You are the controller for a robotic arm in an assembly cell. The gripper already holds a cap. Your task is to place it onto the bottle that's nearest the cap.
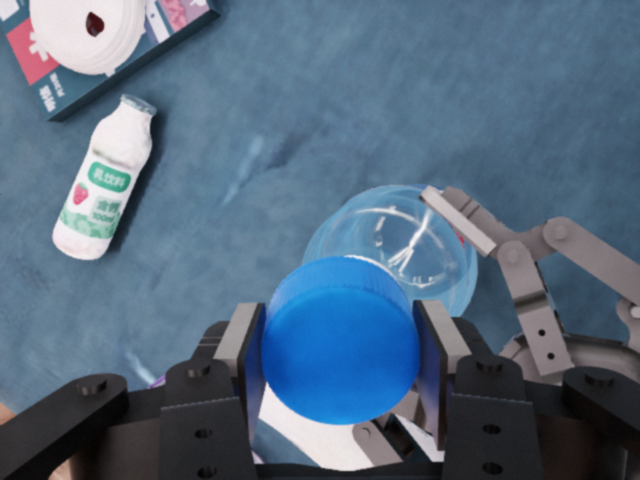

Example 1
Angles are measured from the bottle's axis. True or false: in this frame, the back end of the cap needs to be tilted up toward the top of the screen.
True

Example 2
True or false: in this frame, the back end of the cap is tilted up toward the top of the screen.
False

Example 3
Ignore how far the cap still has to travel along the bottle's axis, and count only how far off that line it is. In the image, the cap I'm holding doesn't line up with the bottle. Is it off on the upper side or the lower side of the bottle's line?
upper

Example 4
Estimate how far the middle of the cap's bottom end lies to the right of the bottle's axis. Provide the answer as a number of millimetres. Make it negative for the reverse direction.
+0.1

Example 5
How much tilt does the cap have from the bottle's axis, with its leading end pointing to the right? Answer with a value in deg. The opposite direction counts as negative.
-14

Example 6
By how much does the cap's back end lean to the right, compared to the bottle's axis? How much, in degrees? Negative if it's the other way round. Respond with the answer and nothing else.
+14
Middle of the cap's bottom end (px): x=339, y=322
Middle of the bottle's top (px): x=353, y=308
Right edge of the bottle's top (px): x=407, y=312
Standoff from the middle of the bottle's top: 19.0 mm
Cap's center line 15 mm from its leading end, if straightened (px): x=325, y=338
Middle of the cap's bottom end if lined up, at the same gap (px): x=338, y=324
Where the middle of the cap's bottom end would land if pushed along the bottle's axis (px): x=353, y=306
